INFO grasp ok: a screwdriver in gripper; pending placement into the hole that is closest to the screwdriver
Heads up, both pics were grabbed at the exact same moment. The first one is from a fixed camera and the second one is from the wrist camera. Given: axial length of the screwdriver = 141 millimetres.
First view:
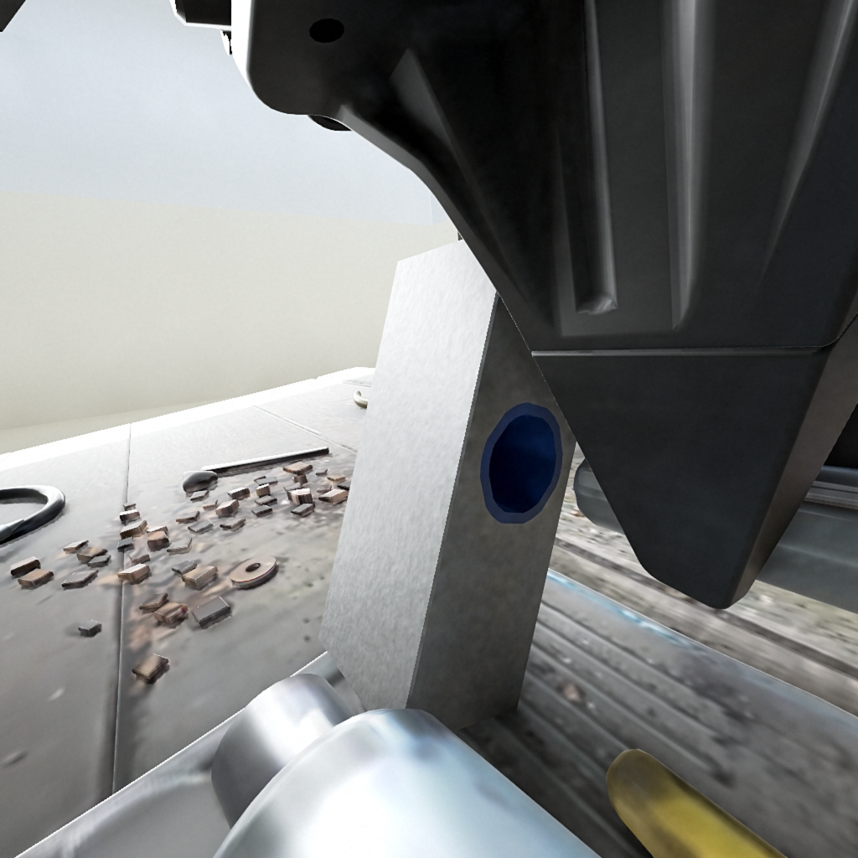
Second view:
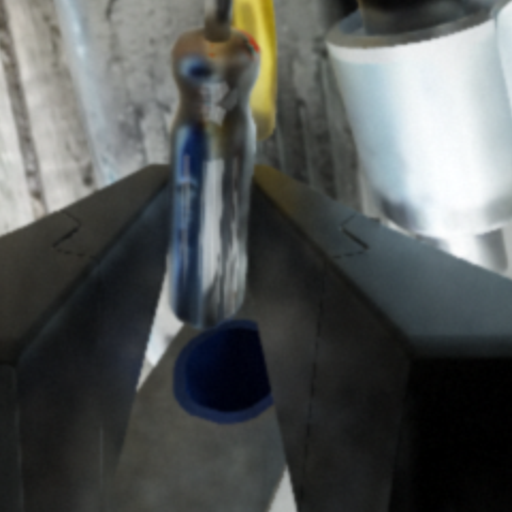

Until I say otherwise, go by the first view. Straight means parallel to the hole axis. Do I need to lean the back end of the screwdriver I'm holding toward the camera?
No.

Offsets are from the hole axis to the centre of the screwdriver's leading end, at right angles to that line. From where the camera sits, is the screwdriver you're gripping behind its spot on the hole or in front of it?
Behind
